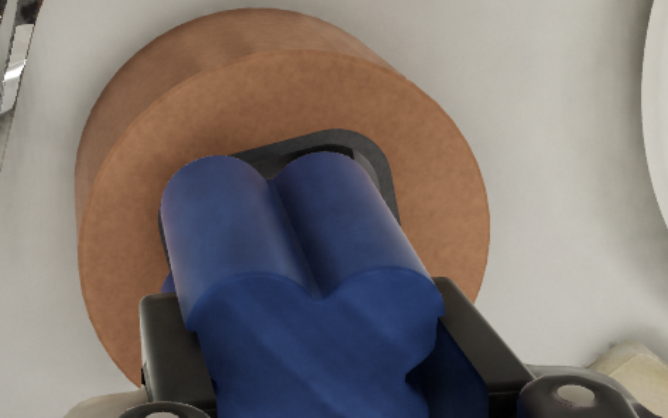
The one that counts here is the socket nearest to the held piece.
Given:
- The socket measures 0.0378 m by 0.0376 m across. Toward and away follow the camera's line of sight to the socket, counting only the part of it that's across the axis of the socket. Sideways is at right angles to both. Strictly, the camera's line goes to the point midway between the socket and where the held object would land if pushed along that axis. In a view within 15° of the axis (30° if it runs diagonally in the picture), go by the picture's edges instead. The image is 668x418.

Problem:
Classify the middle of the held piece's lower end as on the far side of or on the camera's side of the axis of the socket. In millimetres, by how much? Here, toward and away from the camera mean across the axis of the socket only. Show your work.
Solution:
Leading end at (264,248), socket at (286,255)
Gap along the axis ≈ 10.6 mm
Pushed straight in, it lands at (253,226)
Its miss has a component of 40.1 px towards the camera
Scale that way ≈ 5.08 px/mm
Offset = 40.1 / 5.08 = 7.9 mm
So: 7.9 mm to the camera's side

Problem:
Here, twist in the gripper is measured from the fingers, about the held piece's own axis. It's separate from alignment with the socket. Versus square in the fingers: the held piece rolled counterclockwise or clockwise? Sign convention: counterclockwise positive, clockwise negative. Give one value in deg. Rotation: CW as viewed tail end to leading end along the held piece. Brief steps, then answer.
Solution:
Across its leading end, its midline runs from (159,252) to (367,245)
Square in the fingers, that would run from (159,255) to (368,242)
So it's rolled about 2° clockwise
So: -2

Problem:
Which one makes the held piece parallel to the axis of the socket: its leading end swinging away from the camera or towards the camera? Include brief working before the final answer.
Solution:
If it were straight, the held piece would be seen about 25° from end-on
It's seen about 31° from end-on
Its tail end leans 31 - 25 = 6° away from the camera, so its leading end points towards the camera
So: away

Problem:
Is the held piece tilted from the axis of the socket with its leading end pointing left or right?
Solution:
right

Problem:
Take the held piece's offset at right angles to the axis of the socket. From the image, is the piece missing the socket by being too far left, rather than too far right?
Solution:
Yes

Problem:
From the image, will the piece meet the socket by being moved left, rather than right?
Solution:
No

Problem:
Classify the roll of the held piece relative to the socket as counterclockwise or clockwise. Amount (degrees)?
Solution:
14° clockwise

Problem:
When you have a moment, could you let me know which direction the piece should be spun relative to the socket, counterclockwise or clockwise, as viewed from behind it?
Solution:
Counterclockwise

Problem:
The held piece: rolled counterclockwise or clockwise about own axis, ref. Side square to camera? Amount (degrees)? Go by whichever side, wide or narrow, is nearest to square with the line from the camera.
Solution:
20° clockwise

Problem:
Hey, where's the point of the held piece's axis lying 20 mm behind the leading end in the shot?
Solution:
(286,310)

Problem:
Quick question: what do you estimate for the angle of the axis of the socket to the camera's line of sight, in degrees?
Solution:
25

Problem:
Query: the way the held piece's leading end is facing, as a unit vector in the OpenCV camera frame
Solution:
[-0.08, -0.43, 0.90]

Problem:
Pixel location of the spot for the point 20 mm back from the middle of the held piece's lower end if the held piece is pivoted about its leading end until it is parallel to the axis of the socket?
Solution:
(287,297)

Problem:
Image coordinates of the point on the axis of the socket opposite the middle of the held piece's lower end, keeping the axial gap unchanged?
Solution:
(298,278)

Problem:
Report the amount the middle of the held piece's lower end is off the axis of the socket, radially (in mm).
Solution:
8.5
